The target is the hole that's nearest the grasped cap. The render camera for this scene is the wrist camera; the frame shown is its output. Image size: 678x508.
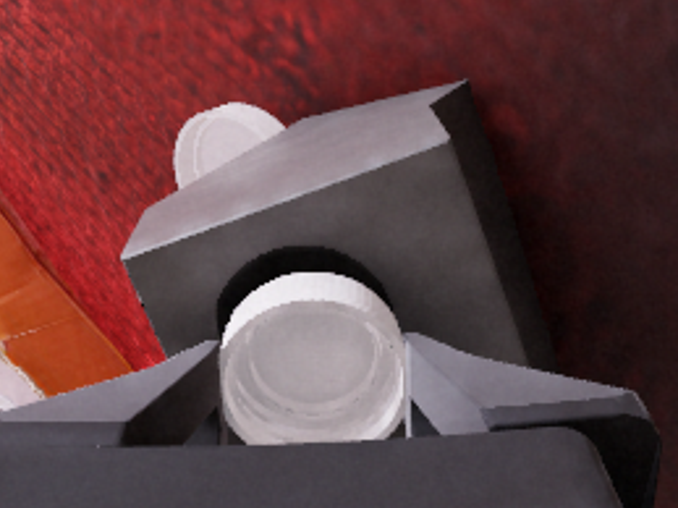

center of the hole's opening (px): (304, 331)
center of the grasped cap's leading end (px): (312, 347)
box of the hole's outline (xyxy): [212, 245, 395, 412]
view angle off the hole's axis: 23.1°
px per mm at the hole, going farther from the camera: 4.8
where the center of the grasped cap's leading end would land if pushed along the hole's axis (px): (312, 341)
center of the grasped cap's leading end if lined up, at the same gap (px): (304, 337)
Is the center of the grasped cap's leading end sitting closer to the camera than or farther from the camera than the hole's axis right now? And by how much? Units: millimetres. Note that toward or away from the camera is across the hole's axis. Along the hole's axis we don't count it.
farther, 2.1 mm
